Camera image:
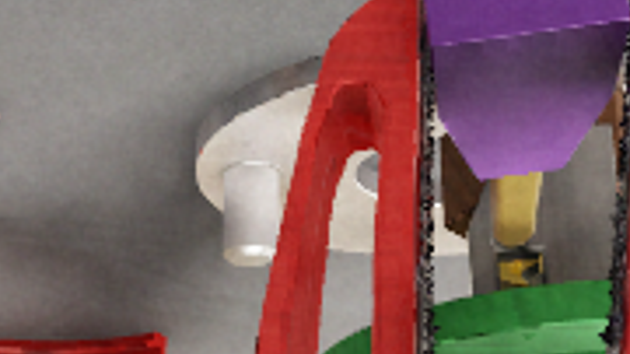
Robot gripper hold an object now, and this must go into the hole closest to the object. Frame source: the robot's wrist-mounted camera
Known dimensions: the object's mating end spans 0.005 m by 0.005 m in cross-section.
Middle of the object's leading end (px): [511, 227]
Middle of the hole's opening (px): [521, 271]
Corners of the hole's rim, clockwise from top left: [496, 250], [542, 248], [546, 292], [499, 294]
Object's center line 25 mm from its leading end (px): [515, 171]
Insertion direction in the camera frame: [-0.01, 0.44, 0.90]
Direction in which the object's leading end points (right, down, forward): [0.00, 0.34, 0.94]
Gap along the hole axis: 10 mm
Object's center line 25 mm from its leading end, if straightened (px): [517, 148]
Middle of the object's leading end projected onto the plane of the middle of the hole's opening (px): [509, 255]
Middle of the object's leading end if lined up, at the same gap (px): [523, 244]

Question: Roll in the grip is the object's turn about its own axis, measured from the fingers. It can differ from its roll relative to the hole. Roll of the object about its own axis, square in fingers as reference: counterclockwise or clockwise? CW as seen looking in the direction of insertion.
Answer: Counterclockwise

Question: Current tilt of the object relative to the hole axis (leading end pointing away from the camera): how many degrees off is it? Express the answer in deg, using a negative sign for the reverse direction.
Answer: 6.1

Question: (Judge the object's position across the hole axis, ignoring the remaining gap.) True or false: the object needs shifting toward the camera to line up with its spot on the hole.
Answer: True

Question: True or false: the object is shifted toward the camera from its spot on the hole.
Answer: False
